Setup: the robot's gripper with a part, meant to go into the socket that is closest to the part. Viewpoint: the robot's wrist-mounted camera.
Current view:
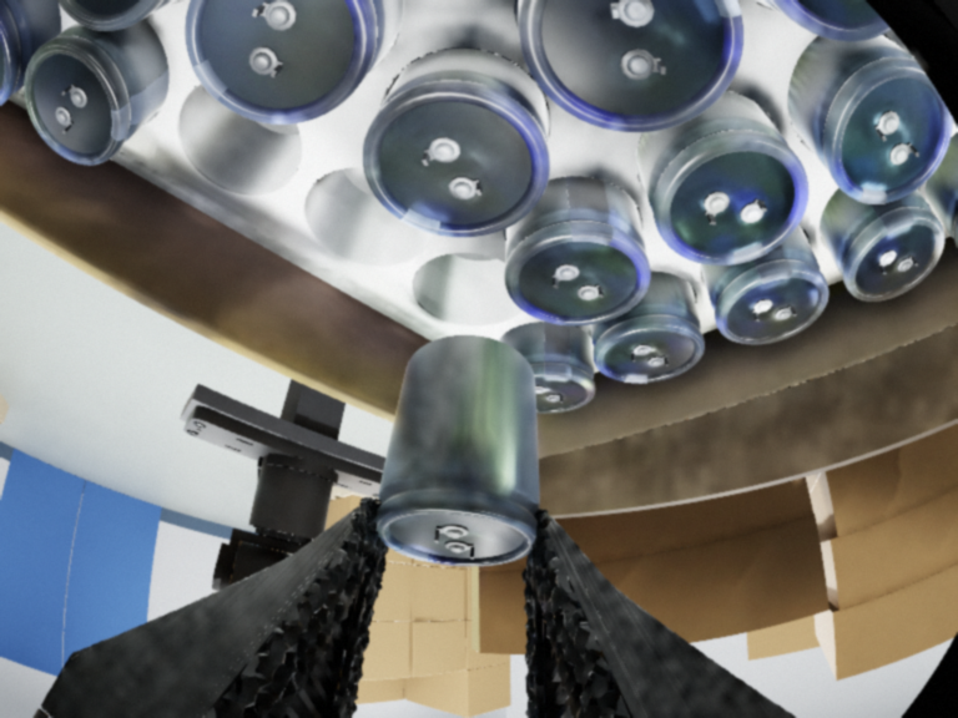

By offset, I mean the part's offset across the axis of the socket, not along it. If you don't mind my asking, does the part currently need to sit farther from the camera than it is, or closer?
farther
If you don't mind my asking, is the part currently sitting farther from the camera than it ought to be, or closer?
closer
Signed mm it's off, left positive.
-3.2 mm
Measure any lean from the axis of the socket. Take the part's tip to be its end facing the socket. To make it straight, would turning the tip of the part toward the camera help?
Yes
